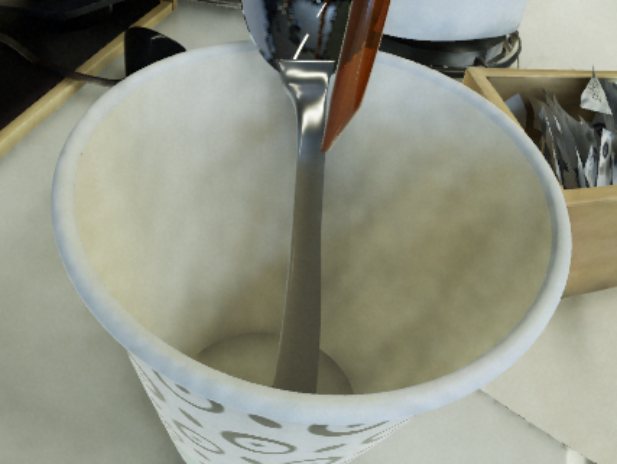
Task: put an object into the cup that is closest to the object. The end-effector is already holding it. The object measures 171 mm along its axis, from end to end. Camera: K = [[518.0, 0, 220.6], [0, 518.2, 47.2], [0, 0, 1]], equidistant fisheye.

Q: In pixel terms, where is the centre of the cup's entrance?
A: [324, 159]

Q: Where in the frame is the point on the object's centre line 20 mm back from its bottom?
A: [354, 44]

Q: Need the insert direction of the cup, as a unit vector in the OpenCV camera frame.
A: [-0.03, 0.88, 0.48]

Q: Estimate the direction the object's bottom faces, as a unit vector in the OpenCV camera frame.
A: [-0.08, 0.85, 0.51]

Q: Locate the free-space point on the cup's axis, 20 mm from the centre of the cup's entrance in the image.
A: [344, 54]

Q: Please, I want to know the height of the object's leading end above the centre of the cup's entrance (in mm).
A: 2.0 mm

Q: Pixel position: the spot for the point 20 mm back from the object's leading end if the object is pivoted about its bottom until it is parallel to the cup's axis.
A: [346, 41]

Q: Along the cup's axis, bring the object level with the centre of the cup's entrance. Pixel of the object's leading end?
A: [325, 158]

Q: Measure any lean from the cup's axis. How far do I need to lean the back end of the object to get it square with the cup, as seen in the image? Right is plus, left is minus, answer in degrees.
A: -3°

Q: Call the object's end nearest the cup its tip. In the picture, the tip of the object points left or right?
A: left

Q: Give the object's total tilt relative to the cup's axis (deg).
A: 4°
